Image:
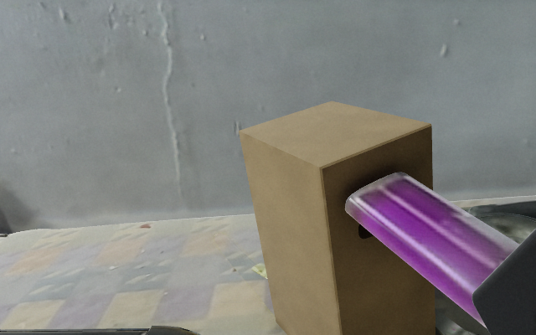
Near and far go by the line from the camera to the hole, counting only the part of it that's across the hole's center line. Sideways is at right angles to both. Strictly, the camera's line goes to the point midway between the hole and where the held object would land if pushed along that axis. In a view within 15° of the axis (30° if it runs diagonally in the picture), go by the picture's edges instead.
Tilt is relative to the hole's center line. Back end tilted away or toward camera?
away
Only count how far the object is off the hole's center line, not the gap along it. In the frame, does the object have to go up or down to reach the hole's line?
It has to go down in the frame.
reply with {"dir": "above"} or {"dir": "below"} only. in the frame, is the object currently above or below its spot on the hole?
{"dir": "above"}
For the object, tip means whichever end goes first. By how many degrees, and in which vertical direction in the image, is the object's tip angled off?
10° up
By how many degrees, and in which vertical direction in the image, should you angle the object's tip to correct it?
10° down
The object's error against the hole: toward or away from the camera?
Toward
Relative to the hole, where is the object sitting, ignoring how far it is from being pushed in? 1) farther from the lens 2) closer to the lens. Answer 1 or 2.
2
